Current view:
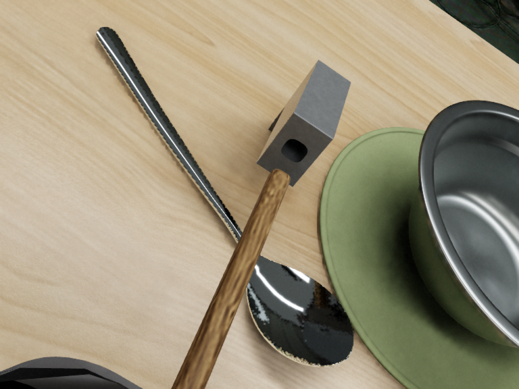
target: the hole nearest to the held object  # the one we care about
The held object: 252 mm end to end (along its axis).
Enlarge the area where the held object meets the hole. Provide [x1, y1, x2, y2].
[220, 80, 380, 240]
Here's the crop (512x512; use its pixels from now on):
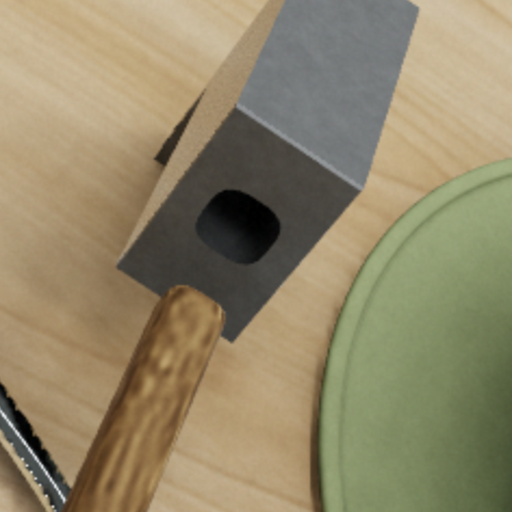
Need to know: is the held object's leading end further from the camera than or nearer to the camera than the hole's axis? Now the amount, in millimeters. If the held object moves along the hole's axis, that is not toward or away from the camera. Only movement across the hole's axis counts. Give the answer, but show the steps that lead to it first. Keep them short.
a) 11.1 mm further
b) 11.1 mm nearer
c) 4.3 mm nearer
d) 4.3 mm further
Leading end at [189, 314], hole at [237, 227]
Gap along the axis ≈ 25.7 mm
Pushed straight in, it lands at [240, 195]
Its miss has a component of 30.3 px nearer to the camera
Scale that way ≈ 6.98 px/mm
Offset = 30.3 / 6.98 = 4.3 mm
Final answer: c
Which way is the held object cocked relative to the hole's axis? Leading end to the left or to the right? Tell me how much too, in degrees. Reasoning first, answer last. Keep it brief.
Leading end at [189, 314]
30 mm back along its center line: [113, 489]
If it were straight, that would be at [114, 491]
The difference has a component of 1.8 px to the left
At about 10.69 px/mm, that's 1.8 / 10.69 = 0.2 mm
Its back end leans asin(0.2 / 30) = 0° that way
Final answer: 0°
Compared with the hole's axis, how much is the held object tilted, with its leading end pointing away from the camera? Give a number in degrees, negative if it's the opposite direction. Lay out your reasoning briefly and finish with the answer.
If it were straight, the held object would be seen about 37° from end-on
It's seen about 37° from end-on
Its back end leans 37 - 37 = 0°
Final answer: 0
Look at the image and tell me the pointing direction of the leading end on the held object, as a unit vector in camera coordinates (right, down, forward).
[0.27, -0.57, 0.77]
